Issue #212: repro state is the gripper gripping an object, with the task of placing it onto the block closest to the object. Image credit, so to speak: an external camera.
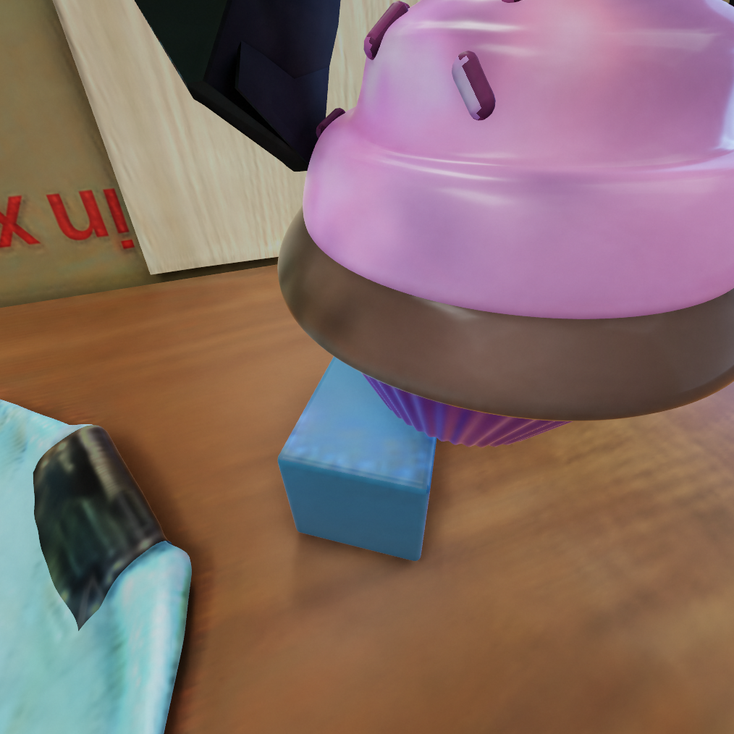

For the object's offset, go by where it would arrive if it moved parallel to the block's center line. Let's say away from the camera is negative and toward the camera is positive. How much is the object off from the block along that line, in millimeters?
+19.3 mm
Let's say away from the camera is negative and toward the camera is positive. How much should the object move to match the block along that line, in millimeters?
-19.3 mm
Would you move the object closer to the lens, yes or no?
No
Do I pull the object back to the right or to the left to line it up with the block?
left
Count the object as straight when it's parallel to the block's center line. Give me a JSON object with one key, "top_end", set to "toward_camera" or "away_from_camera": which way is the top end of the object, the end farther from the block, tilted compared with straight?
{"top_end": "toward_camera"}
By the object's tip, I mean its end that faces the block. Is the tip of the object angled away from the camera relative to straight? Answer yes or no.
yes
